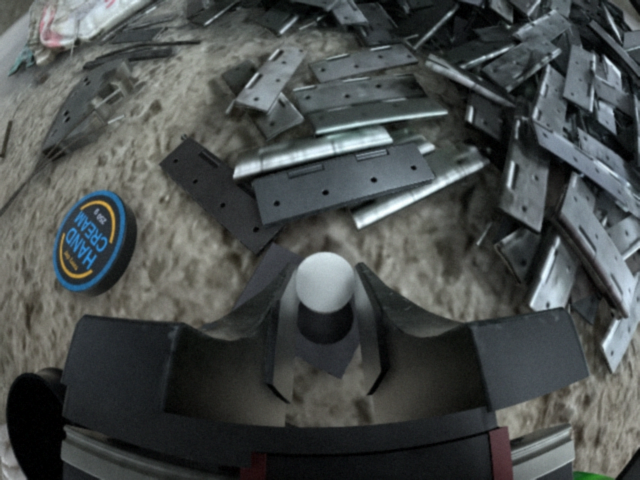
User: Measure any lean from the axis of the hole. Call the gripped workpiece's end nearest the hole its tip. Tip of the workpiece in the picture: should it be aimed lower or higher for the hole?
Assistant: lower

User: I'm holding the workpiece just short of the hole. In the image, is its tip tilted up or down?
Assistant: Up

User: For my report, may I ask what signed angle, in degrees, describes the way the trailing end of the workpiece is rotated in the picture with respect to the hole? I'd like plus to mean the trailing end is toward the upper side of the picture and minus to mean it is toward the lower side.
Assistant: -5°

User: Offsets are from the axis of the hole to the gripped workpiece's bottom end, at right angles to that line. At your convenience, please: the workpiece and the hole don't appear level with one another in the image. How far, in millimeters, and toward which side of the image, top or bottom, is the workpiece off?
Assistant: Toward the top, 14.7 mm

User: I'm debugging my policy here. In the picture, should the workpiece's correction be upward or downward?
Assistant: Downward

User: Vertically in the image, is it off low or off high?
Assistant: High
